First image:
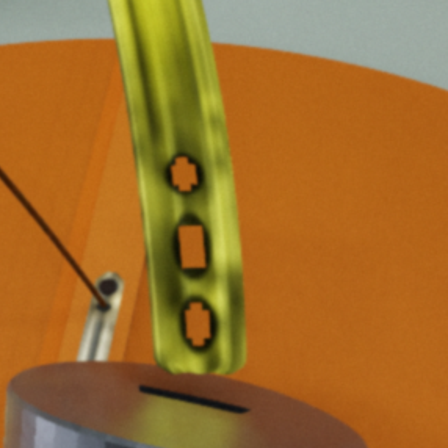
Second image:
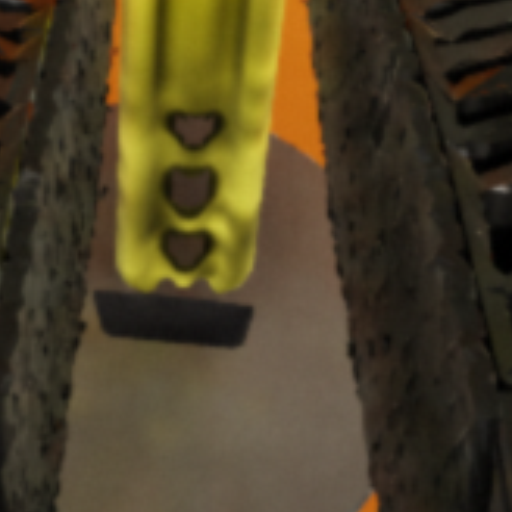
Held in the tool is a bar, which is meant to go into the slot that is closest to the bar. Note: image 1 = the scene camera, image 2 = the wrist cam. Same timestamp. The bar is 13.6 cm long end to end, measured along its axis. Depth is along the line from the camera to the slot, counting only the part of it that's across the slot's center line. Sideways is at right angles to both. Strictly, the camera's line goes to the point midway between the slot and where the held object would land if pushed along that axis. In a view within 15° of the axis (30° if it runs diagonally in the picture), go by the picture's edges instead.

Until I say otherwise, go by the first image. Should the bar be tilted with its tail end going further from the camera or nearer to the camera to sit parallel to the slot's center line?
nearer
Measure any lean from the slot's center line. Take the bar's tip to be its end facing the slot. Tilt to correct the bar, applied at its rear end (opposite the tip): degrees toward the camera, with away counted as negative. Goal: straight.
1.8°
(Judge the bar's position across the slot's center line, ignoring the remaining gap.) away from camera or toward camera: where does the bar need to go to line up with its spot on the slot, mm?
toward camera, 2 mm
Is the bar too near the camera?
No
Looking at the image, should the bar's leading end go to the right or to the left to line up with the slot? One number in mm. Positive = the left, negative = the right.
0
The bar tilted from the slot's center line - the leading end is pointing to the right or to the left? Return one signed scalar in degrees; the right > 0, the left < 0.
10.7
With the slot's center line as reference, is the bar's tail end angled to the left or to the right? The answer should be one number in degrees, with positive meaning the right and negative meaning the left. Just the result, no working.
-10.7
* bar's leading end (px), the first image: (199, 373)
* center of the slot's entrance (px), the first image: (192, 399)
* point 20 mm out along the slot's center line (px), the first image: (211, 257)
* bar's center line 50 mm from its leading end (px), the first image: (161, 39)
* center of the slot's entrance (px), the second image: (173, 319)
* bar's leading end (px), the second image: (183, 284)
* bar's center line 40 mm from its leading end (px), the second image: (199, 56)
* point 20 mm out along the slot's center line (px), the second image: (220, 222)
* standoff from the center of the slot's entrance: 4 mm
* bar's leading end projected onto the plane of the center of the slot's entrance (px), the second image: (176, 300)
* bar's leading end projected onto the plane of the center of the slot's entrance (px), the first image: (195, 396)
